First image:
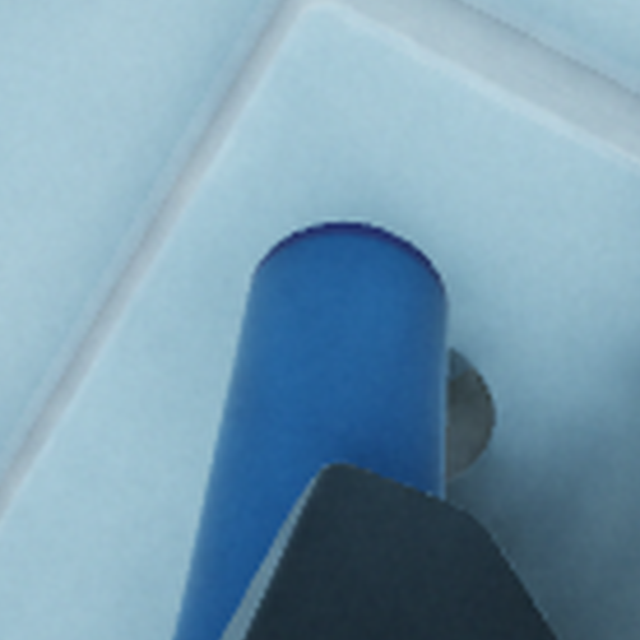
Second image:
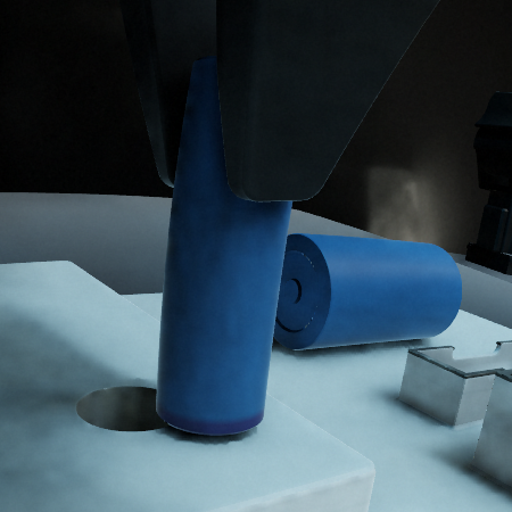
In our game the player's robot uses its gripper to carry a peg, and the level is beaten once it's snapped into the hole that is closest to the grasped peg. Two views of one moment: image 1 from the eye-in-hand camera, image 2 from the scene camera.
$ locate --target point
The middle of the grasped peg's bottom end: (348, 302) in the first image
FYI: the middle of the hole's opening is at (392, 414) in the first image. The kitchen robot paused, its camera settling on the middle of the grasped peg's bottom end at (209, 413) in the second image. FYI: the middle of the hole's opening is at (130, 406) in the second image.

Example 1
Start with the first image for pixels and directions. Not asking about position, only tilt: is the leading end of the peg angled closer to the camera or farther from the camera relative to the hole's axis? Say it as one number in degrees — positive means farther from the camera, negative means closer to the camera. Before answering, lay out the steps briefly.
If it were straight, the peg would be seen about 35° from end-on
It's seen about 36° from end-on
Its back end leans 36 - 35 = 1° farther from the camera, so its leading end points closer to the camera
=> -1
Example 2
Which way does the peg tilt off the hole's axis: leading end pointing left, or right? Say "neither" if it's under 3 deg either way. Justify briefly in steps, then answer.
Leading end at (348, 302)
10 mm back along its center line: (338, 381)
If it were straight, that would be at (339, 380)
The difference has a component of 0.8 px left
At about 13.4 px/mm, that's 0.8 / 13.4 = 0.1 mm
Its back end leans asin(0.1 / 10) = 1° that way, so its leading end points right
=> neither
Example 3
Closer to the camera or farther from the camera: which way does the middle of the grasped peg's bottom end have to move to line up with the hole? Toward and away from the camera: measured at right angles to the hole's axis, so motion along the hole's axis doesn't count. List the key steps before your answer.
The first image: leading end at (348, 302), hole at (392, 414)
The second image: leading end at (209, 413), hole at (130, 406)
Let g be the gap along the axis, d the offset away from the first image's camera, and s the offset to the right in the first image
s ≈ -4.4 mm
In the first image it looks -8.5 mm out along the axis: 0.63 g + 0.78 d + 0.02 s = -8.5
In the second image it looks -0.8 mm out along the axis: 0.92 g + 0.27 d - 0.3 s = -0.8
Solving: g = 1.1 mm, d = -11.7 mm
=> farther
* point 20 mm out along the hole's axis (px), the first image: (382, 590)
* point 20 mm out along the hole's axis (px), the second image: (137, 275)
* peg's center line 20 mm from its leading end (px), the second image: (222, 278)
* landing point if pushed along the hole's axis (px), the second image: (209, 420)
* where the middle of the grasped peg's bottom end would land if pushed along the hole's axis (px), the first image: (348, 294)
